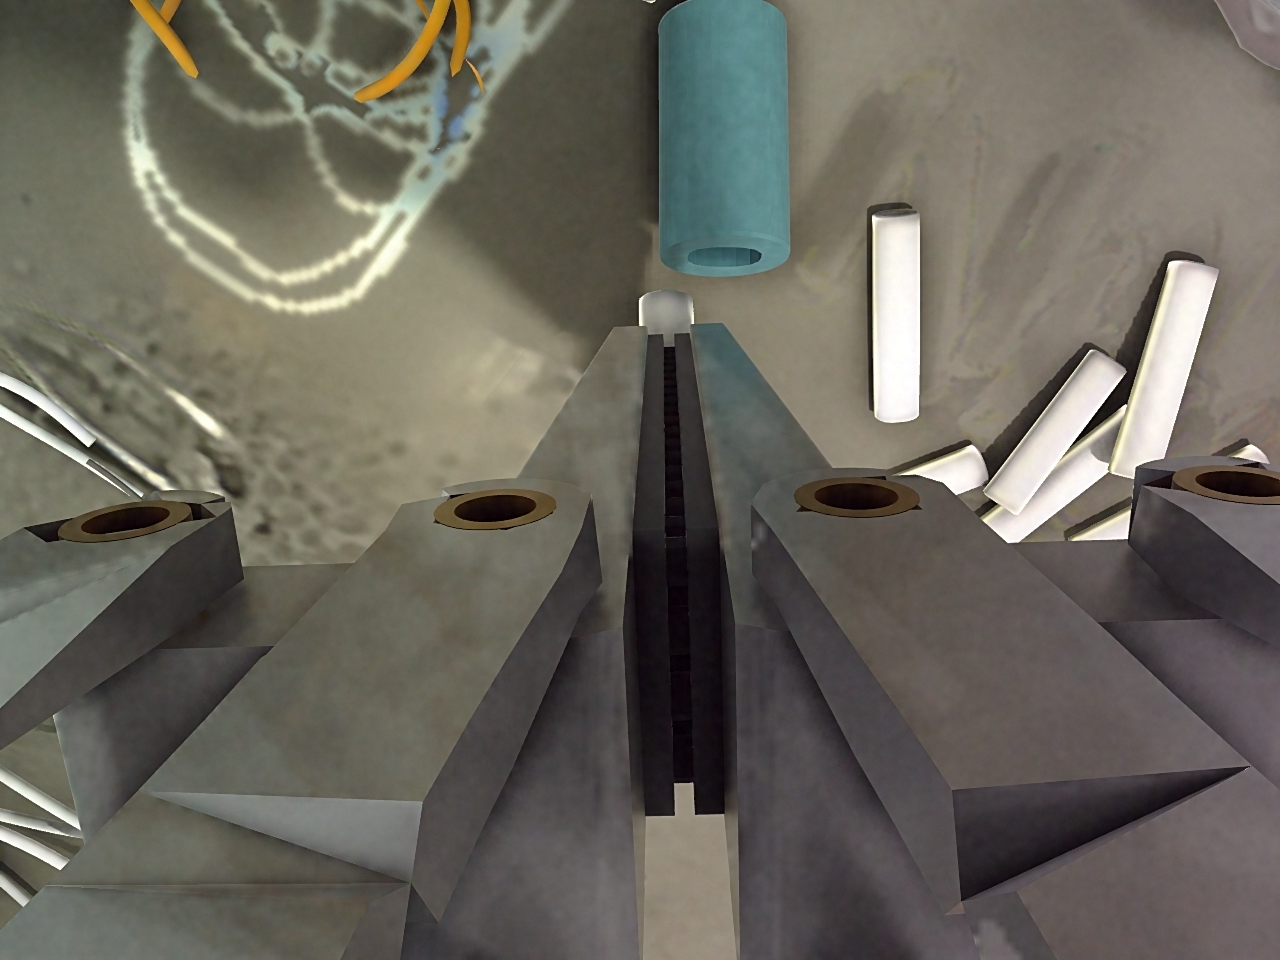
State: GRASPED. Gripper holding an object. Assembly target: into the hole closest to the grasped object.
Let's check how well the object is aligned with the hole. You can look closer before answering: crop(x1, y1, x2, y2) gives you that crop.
crop(490, 110, 840, 460)
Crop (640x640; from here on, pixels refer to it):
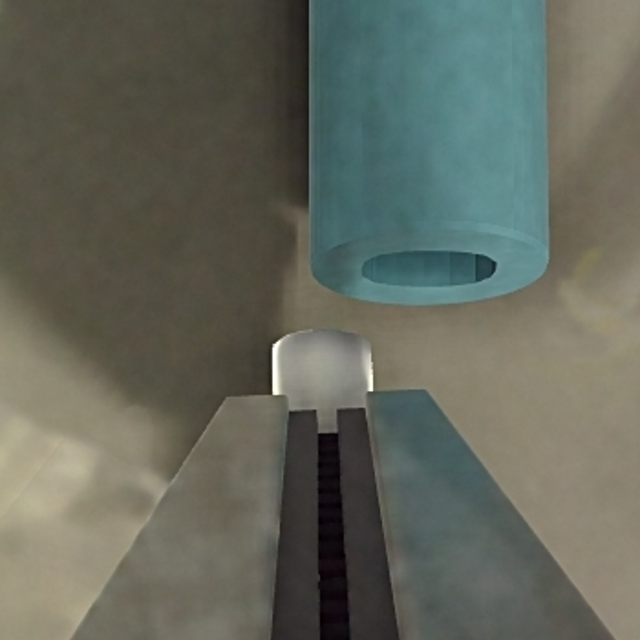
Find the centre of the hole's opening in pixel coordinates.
(428, 269)
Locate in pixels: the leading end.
(321, 346)
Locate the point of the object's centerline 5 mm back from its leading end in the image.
(323, 402)
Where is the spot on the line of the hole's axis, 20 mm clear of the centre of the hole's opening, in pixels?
(430, 524)
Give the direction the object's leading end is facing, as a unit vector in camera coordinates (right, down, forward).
[-0.03, -0.94, 0.35]
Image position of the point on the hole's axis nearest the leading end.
(429, 329)
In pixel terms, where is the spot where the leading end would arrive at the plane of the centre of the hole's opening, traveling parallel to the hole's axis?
(321, 288)
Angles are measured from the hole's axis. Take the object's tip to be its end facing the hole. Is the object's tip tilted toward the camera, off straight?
No.
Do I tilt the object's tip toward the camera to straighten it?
Yes.
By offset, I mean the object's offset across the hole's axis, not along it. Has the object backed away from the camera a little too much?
Yes
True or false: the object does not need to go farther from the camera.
True
